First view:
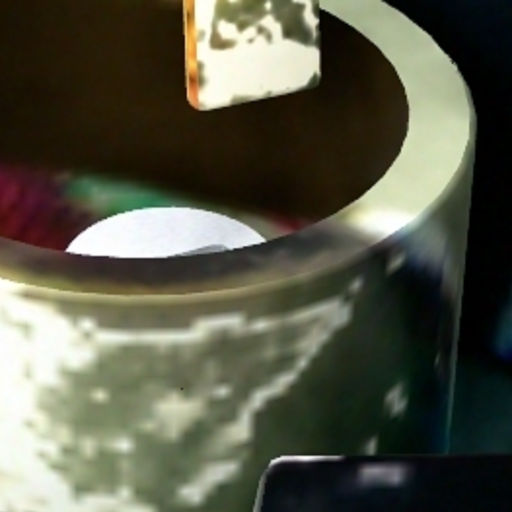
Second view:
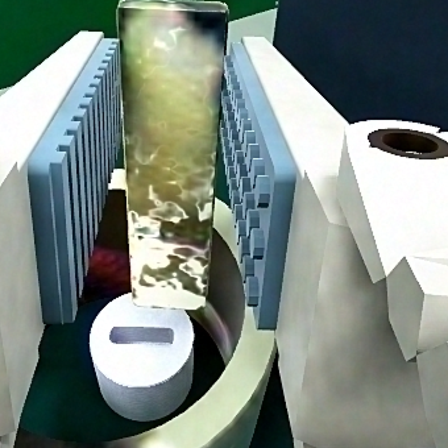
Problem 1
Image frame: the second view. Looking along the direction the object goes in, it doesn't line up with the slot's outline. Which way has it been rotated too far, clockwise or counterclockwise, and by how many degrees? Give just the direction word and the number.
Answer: clockwise 2
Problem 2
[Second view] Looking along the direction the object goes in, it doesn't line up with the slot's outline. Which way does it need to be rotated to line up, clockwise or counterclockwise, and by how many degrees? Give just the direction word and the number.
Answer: counterclockwise 2
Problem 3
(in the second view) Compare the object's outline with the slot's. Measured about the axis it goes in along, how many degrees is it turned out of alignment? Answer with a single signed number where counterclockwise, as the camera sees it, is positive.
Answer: -2 degrees
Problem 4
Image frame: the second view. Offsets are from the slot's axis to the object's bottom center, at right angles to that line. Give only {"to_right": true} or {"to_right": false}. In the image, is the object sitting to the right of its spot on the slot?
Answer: {"to_right": true}
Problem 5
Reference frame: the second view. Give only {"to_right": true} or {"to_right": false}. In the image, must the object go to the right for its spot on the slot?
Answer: {"to_right": false}
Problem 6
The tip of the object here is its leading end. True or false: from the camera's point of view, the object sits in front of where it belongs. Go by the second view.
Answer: True
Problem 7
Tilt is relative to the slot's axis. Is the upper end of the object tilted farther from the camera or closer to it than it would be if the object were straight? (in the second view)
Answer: farther
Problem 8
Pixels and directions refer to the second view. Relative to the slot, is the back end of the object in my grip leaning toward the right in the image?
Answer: Yes
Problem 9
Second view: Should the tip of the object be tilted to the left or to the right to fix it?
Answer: The tip should be tilted to the right.
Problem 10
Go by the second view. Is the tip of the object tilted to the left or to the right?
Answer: The tip is tilted to the left.
